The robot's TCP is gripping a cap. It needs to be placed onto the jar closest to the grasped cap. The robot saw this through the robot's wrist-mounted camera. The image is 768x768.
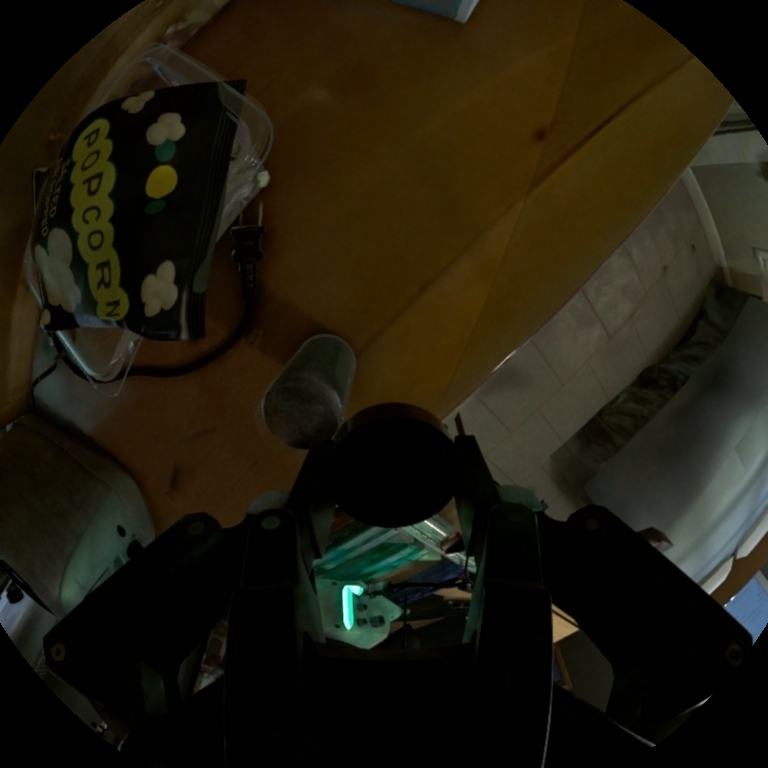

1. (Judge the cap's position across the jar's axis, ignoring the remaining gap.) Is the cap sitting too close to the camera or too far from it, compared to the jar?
Too close
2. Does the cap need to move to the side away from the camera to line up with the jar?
Yes
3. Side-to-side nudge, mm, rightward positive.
-40 mm
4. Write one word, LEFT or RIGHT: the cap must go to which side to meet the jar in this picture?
LEFT
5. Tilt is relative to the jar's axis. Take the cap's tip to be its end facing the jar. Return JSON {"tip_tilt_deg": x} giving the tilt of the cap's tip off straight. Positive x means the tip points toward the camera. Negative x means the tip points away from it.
{"tip_tilt_deg": -5}
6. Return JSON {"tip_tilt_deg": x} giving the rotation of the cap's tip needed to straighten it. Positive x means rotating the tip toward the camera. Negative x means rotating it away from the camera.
{"tip_tilt_deg": 5}
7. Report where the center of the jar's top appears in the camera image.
(300, 417)
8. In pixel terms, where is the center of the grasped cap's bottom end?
(392, 459)
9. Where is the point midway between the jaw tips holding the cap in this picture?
(394, 459)
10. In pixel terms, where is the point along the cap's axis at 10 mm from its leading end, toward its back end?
(394, 475)
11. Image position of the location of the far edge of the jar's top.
(295, 448)
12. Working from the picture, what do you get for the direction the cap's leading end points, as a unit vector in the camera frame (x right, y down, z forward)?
[-0.04, -0.31, 0.95]
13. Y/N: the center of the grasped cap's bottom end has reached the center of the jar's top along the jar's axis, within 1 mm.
no
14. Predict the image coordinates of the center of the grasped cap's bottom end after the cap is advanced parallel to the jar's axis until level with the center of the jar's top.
(389, 413)
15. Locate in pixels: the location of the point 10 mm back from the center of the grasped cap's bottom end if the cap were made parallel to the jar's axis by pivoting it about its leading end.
(393, 477)
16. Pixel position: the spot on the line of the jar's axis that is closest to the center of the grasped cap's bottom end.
(279, 462)
